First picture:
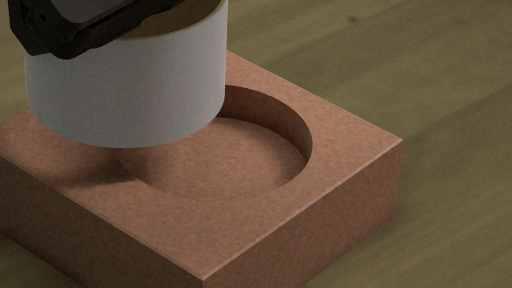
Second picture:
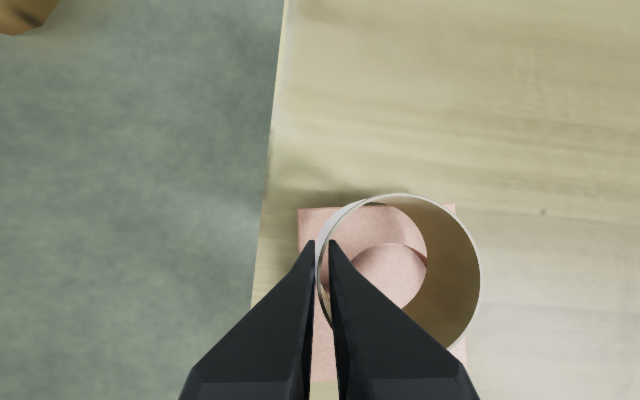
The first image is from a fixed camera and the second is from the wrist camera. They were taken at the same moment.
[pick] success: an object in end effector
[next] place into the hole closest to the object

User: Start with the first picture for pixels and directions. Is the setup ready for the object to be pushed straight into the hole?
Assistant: No. Shift the object 35.5 mm to the right and 10.1 mm nearer to the camera. Then guide it straight in.
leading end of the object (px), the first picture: (125, 91)
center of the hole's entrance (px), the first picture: (212, 138)
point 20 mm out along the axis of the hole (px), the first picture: (214, 98)
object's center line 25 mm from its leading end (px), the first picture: (125, 37)
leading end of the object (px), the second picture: (372, 258)
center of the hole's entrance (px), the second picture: (390, 297)
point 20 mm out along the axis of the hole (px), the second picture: (402, 309)
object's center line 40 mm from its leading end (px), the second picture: (395, 272)
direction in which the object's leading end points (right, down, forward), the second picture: [-0.06, 0.08, 1.00]
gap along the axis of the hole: 15.7 mm
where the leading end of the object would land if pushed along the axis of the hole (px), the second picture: (366, 254)
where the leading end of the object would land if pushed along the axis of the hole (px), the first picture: (125, 123)

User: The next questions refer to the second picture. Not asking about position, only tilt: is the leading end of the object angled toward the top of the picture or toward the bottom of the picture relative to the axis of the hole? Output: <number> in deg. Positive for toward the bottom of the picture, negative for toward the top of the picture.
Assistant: 1
